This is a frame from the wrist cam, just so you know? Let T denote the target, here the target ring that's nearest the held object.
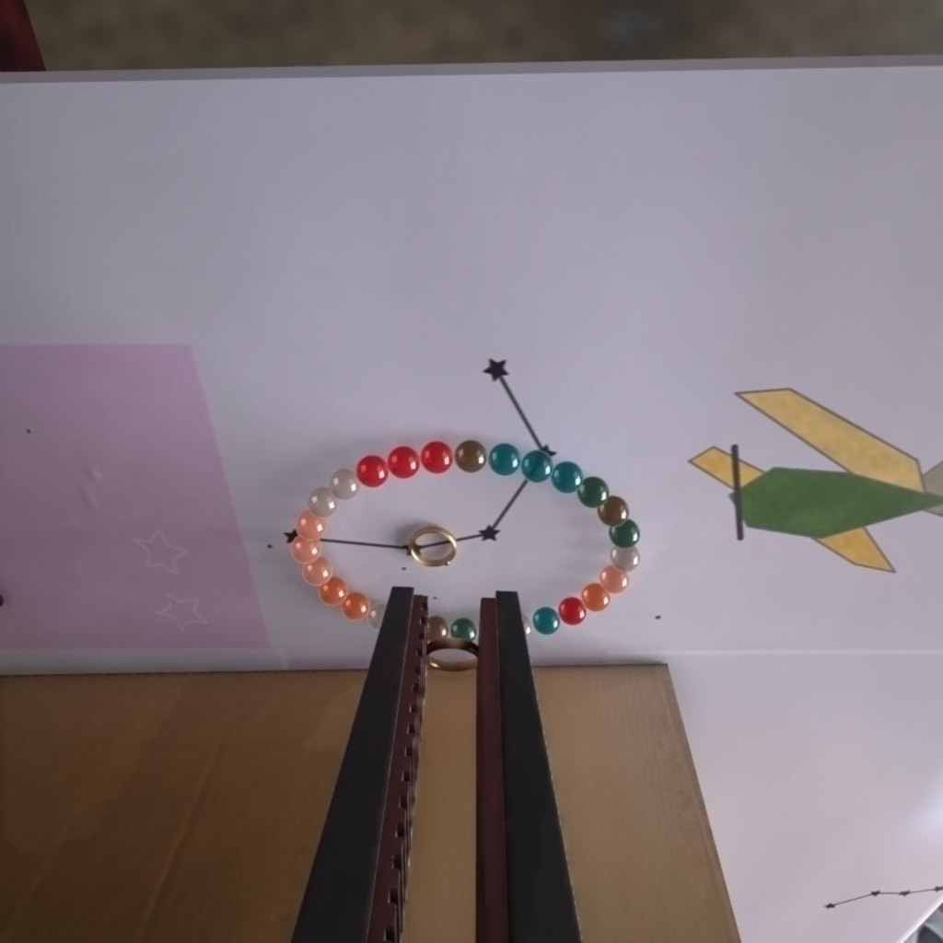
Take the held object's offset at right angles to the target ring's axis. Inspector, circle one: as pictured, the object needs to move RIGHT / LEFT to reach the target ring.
Left
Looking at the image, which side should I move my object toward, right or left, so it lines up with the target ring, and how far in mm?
Left, 5.4 mm
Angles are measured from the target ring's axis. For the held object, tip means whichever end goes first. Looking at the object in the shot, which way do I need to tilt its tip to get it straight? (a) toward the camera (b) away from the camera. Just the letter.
b
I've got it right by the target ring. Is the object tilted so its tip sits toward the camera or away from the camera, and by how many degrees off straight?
Tip toward the camera, 16°
